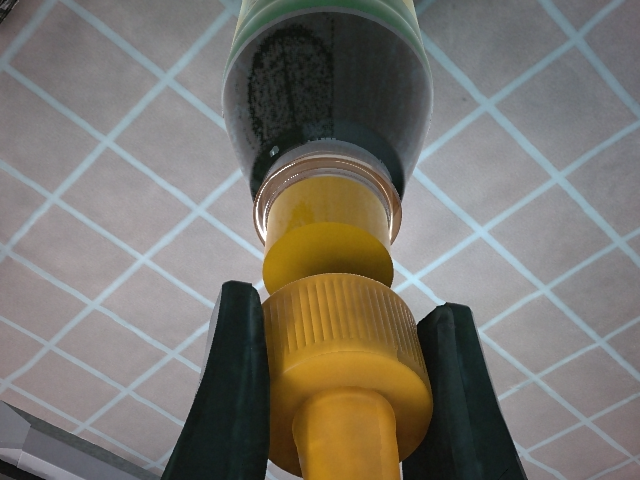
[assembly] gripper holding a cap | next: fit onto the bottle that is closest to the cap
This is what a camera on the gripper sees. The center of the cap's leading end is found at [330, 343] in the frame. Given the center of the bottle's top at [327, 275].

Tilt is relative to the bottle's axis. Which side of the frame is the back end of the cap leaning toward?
Right
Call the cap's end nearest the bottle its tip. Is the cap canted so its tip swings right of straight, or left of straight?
Left
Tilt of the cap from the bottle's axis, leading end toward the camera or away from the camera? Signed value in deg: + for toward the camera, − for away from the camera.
-6.2
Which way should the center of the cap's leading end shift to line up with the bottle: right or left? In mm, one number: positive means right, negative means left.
-0.5
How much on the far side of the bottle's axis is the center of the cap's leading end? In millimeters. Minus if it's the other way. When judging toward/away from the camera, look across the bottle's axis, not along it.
4.9
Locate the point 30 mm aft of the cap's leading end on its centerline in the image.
[350, 472]
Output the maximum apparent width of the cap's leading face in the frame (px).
174 px
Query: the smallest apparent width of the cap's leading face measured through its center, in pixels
134 px
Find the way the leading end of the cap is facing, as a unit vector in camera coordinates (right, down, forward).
[-0.08, -0.52, 0.85]
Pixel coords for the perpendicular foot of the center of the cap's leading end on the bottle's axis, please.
[327, 323]
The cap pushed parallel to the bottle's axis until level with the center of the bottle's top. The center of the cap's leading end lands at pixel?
[330, 294]
